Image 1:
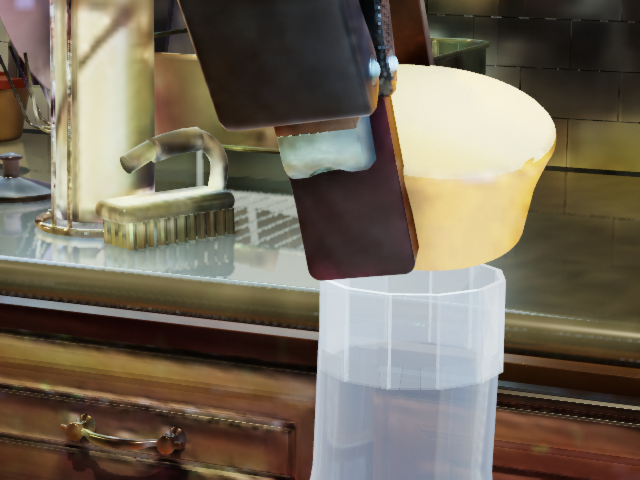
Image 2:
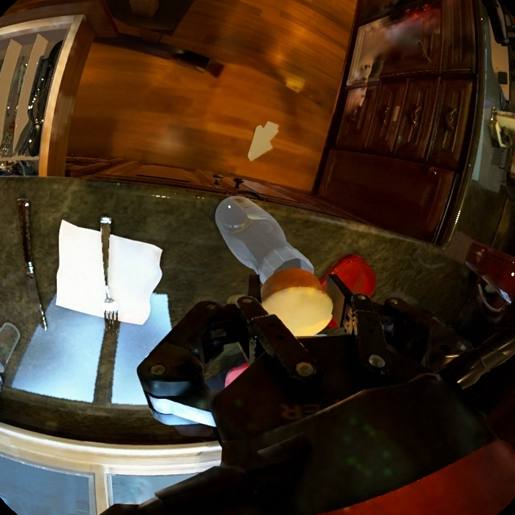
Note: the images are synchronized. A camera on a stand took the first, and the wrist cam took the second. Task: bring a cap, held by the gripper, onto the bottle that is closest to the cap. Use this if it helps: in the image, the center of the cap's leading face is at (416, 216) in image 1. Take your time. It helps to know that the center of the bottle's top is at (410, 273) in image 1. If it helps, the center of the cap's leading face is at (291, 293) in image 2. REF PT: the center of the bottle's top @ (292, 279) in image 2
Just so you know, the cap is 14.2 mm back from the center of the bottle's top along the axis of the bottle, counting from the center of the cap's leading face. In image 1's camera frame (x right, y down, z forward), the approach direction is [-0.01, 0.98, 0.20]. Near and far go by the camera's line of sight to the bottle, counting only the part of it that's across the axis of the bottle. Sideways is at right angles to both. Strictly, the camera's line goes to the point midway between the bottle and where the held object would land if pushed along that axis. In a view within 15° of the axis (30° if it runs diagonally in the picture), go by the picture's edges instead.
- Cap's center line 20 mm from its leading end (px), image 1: (425, 131)
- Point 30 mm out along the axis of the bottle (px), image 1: (412, 137)
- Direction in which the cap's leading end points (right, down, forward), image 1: [-0.06, 0.86, 0.50]
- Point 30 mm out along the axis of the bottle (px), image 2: (311, 301)
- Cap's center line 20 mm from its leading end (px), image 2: (294, 312)
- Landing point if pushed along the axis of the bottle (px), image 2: (283, 283)
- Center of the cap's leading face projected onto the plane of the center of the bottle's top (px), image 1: (415, 281)
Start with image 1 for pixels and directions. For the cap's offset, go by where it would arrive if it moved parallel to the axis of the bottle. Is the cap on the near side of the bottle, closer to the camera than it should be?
Yes
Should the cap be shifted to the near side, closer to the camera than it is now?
No
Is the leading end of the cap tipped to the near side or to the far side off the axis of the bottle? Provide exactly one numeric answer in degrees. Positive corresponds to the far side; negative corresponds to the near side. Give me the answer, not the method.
18
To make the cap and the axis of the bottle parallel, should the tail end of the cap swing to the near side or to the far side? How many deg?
Far side, 18°
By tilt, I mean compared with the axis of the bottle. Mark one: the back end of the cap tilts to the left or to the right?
right
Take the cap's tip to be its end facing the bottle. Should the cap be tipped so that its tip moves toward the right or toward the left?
Its tip should move toward the right.
